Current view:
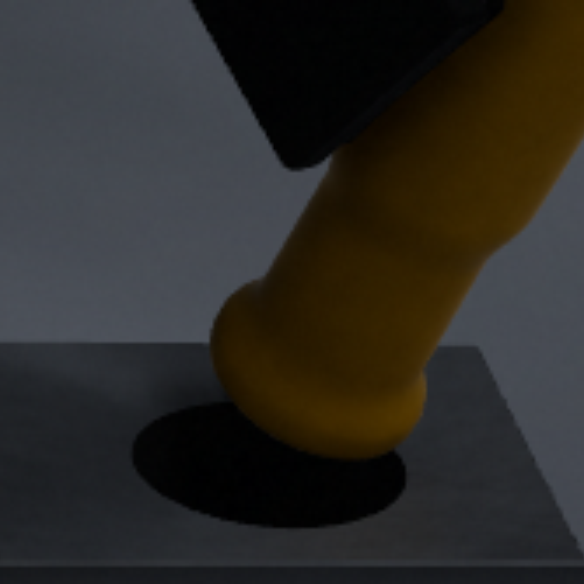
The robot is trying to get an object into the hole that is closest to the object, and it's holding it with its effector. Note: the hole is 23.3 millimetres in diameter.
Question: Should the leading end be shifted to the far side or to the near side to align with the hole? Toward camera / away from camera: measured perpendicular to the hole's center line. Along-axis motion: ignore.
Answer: Near side

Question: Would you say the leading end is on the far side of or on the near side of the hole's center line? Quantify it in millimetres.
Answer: Far side, 6.2 mm

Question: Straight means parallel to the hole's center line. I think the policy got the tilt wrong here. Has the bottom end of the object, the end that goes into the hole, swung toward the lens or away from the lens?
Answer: away

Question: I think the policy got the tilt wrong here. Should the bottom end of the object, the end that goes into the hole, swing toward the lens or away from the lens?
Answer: toward

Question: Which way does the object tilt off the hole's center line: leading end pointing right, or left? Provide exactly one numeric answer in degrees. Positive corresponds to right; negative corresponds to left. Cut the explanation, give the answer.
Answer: -19

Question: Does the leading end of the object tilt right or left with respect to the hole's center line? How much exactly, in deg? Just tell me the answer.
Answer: Left, 19 deg
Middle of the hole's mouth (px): (269, 463)
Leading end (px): (307, 384)
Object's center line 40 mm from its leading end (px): (510, 37)
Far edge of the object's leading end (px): (323, 317)
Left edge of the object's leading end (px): (203, 345)
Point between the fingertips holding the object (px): (501, 64)
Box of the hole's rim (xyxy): [131, 401, 407, 528]
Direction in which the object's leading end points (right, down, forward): [-0.37, 0.66, 0.65]
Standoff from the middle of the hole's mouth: 4.7 mm
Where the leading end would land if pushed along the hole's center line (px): (301, 434)
